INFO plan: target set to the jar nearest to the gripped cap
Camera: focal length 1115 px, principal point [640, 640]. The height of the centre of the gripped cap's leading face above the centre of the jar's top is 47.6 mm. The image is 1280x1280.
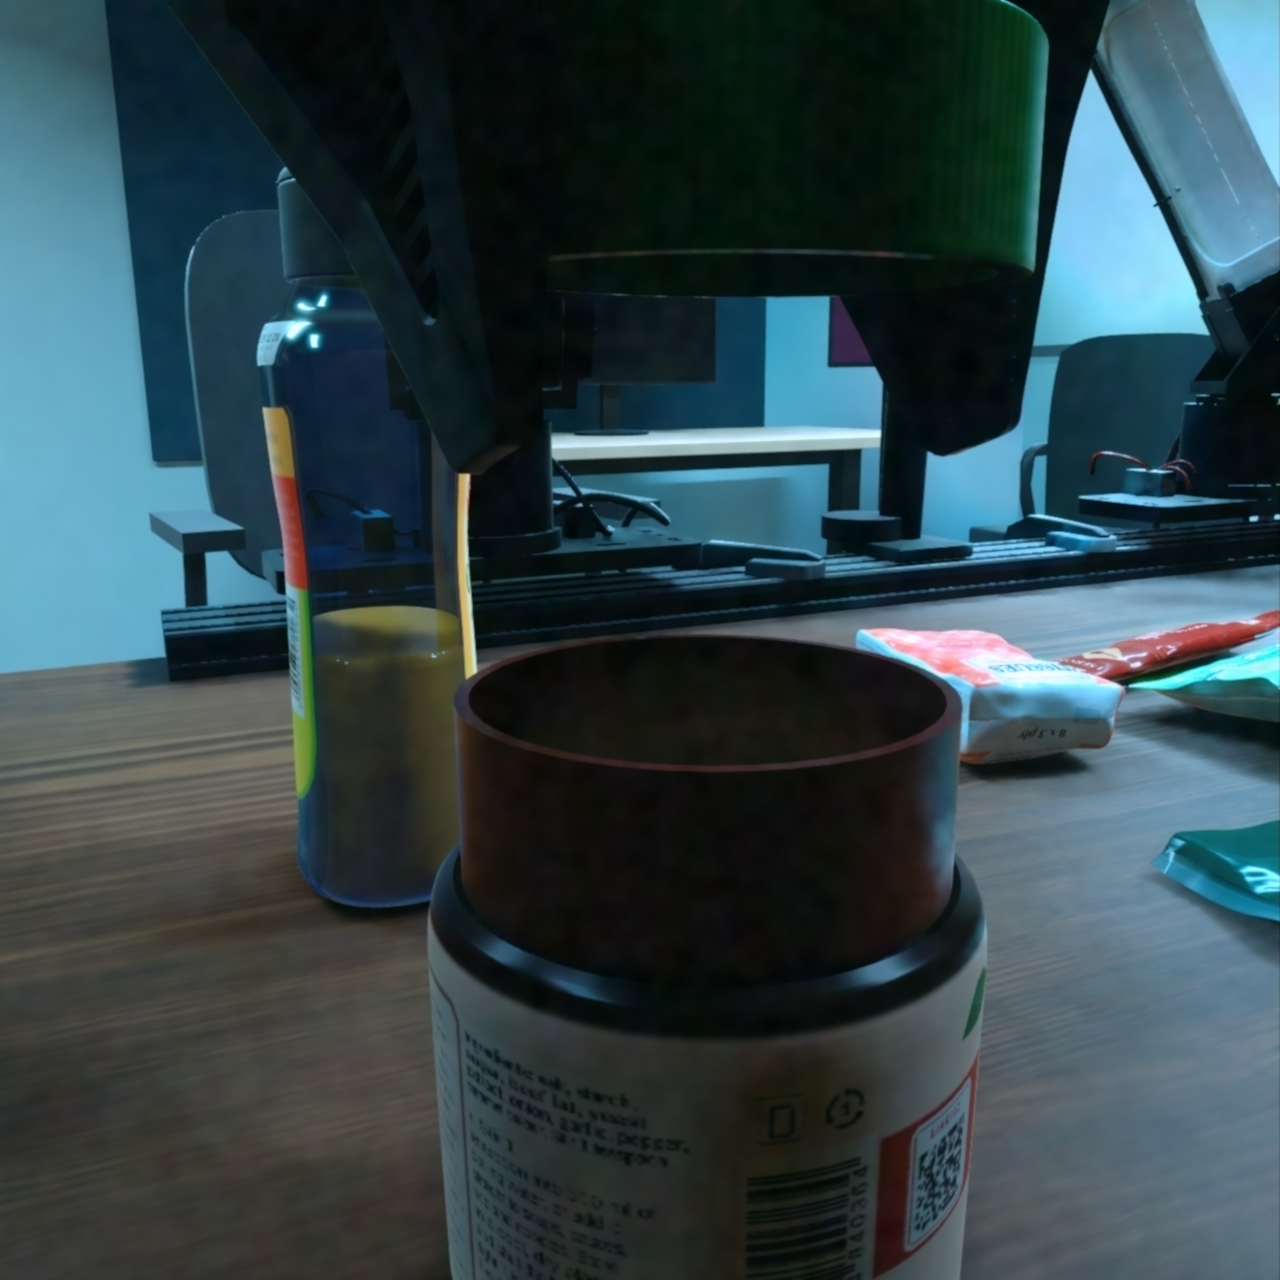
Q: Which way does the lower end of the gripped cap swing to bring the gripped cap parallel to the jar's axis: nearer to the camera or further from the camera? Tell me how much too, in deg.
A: 0°
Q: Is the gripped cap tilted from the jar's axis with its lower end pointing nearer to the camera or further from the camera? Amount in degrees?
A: 0°
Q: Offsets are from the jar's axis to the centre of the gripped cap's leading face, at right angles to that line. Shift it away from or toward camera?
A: Toward
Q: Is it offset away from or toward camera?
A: Away
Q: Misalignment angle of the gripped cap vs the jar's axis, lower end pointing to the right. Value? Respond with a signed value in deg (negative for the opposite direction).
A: -1
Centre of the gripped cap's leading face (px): [741, 279]
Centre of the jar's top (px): [704, 687]
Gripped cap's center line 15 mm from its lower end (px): [744, 148]
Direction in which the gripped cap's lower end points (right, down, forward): [-0.01, 0.97, 0.23]
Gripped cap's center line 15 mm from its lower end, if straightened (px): [742, 148]
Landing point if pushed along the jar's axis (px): [737, 657]
